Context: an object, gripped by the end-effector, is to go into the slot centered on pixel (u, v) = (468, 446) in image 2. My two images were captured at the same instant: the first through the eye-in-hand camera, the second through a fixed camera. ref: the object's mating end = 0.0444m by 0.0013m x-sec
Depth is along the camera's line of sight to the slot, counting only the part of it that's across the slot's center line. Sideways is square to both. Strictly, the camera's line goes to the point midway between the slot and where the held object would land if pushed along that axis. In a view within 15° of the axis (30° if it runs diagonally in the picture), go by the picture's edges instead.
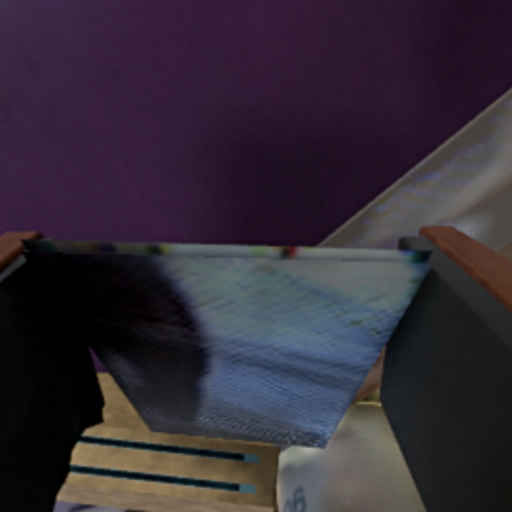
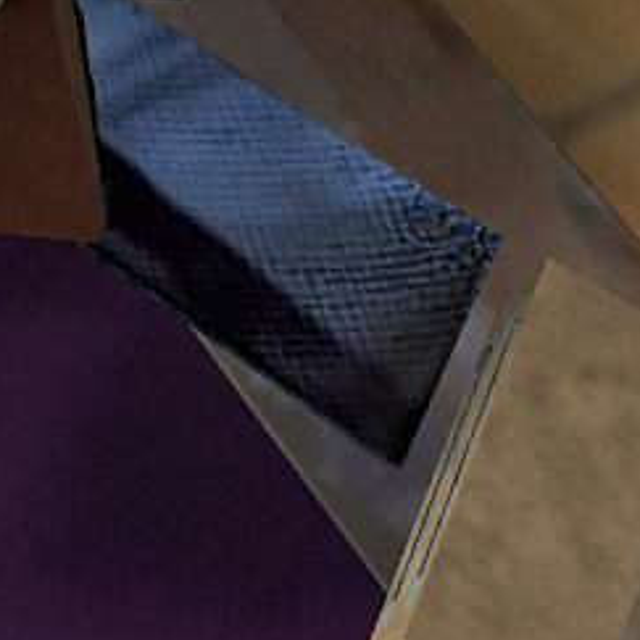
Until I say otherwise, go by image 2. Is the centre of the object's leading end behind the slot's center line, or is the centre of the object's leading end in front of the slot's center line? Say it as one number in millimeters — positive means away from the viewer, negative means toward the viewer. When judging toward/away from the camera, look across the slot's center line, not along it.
21
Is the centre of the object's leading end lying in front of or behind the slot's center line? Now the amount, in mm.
21 mm behind
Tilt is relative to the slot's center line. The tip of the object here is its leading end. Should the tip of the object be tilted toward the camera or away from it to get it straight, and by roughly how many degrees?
Toward the camera, 4°
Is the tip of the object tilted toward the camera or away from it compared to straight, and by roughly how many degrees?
Away from the camera, 4°
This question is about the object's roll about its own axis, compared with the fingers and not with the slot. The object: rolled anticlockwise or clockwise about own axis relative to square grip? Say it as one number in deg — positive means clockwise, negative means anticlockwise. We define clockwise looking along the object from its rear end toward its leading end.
7
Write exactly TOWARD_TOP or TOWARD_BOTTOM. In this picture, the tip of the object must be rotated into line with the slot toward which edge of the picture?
TOWARD_TOP
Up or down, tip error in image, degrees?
Down 4°
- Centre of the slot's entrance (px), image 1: (150, 477)
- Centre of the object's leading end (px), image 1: (238, 439)
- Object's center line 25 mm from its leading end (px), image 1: (237, 413)
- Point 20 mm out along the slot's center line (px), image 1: (135, 455)
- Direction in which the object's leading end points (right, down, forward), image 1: [-0.05, 0.41, 0.91]
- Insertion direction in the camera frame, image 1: [-0.04, 0.50, 0.87]
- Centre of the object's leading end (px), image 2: (454, 355)
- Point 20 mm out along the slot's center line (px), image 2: (339, 374)
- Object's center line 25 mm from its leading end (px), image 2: (307, 256)
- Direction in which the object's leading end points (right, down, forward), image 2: [0.81, 0.53, 0.27]
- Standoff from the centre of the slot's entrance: 3 mm
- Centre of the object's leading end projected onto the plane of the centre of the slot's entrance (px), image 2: (475, 367)
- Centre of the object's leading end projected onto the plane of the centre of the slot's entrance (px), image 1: (238, 443)
